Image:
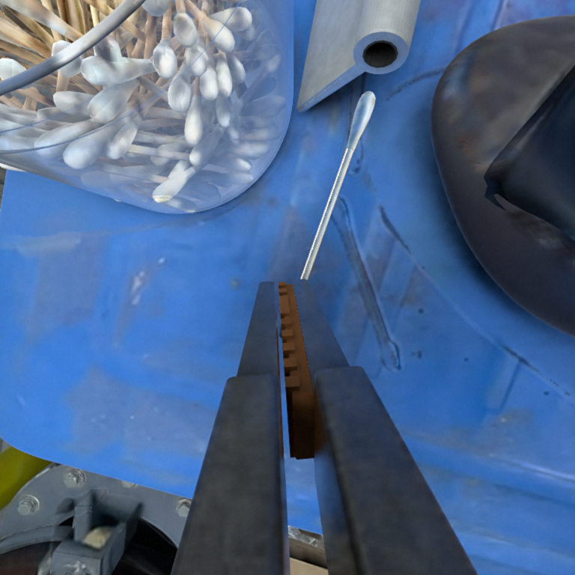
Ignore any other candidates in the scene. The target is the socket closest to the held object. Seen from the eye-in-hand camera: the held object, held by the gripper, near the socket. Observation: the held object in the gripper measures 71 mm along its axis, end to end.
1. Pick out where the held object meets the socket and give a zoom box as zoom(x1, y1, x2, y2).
zoom(200, 0, 460, 260)
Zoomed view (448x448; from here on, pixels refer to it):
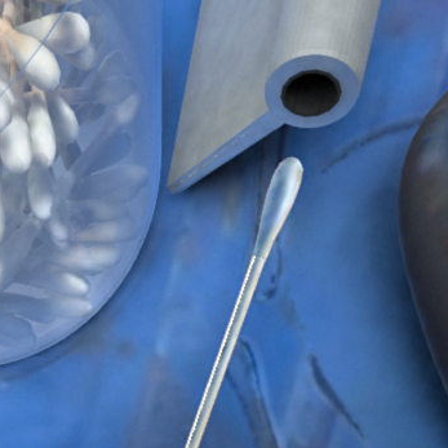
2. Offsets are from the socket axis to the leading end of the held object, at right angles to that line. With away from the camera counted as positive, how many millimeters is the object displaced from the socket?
5 mm
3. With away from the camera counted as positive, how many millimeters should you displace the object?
-5 mm
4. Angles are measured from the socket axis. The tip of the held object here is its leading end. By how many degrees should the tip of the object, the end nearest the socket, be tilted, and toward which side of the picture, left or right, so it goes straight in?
8° to the left
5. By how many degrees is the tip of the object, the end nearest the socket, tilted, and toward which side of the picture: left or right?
8° to the right
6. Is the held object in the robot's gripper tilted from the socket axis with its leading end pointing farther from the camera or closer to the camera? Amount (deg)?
0 degrees
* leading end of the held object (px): [293, 160]
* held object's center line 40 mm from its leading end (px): [204, 411]
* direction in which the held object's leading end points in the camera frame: [0.32, -0.94, -0.13]
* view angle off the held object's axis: 59 degrees
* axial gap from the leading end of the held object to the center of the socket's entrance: 6 mm
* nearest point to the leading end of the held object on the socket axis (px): [300, 138]
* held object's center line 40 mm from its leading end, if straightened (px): [237, 419]
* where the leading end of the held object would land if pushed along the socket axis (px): [302, 119]
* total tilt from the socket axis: 8 degrees
